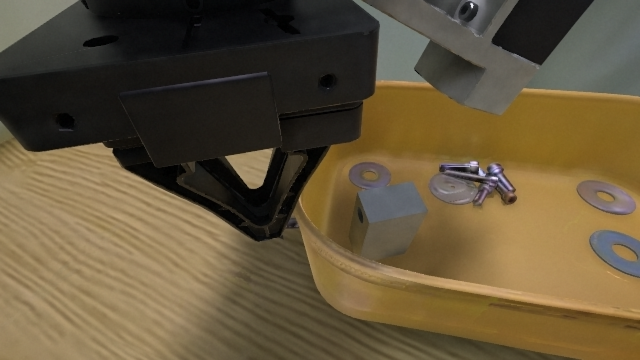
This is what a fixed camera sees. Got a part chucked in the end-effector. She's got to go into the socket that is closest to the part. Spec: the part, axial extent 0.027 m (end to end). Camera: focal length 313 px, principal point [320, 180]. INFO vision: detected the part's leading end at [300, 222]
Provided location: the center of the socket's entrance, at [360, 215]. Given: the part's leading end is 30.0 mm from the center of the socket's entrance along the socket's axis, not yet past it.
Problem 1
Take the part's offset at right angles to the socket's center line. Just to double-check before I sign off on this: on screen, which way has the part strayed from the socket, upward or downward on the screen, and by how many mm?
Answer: Upward, 2.0 mm
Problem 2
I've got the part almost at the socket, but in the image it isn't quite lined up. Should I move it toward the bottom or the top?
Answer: bottom
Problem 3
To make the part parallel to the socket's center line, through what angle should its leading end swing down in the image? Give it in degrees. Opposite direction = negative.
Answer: -8
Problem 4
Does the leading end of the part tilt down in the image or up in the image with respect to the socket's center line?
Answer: Down
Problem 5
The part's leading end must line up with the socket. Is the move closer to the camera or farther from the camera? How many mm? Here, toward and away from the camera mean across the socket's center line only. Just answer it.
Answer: 3.8 mm closer
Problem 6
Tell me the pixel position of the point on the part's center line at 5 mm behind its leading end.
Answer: [291, 223]
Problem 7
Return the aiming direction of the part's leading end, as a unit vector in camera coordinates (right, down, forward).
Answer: [0.95, -0.01, 0.30]
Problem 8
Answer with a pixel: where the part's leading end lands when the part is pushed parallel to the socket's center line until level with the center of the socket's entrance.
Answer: [357, 211]
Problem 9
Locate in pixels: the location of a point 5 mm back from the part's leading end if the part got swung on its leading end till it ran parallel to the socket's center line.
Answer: [290, 224]
